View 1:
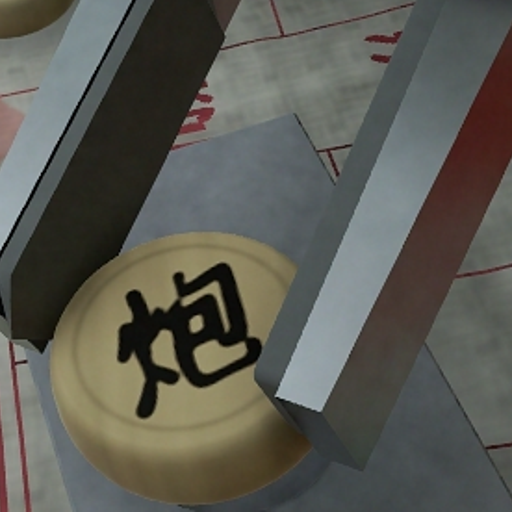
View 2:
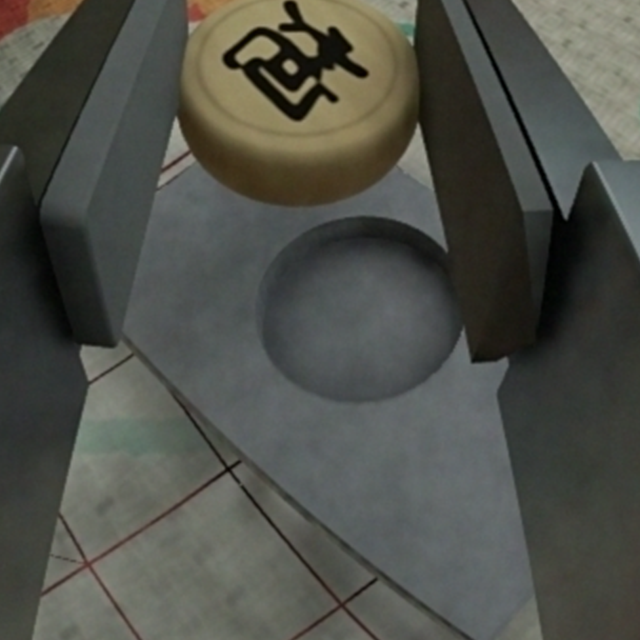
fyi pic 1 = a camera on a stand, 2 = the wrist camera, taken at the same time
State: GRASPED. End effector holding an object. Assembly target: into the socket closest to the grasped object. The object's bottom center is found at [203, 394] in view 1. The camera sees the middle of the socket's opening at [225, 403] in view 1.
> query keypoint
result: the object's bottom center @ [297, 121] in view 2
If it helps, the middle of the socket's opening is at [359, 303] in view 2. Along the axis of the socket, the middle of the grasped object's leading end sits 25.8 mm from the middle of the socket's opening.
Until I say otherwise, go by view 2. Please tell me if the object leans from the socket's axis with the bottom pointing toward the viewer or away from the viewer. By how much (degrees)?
Away, 2 deg
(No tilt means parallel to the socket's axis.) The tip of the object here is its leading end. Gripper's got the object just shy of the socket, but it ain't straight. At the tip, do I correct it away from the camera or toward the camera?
Toward
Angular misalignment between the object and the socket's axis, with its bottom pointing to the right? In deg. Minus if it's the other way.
-8
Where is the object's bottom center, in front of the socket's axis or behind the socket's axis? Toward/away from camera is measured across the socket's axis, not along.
Behind
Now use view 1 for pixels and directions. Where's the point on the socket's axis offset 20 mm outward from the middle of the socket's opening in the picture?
[214, 316]
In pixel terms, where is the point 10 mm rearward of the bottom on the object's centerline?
[183, 337]
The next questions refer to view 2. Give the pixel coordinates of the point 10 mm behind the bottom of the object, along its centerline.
[298, 63]
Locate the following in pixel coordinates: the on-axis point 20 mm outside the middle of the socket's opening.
[349, 229]
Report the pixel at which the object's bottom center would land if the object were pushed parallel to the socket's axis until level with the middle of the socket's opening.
[320, 232]
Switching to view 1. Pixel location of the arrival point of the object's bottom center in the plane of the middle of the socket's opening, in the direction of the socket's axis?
[219, 503]
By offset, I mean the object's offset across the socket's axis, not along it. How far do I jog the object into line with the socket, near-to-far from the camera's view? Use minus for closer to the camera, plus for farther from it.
+13.3 mm
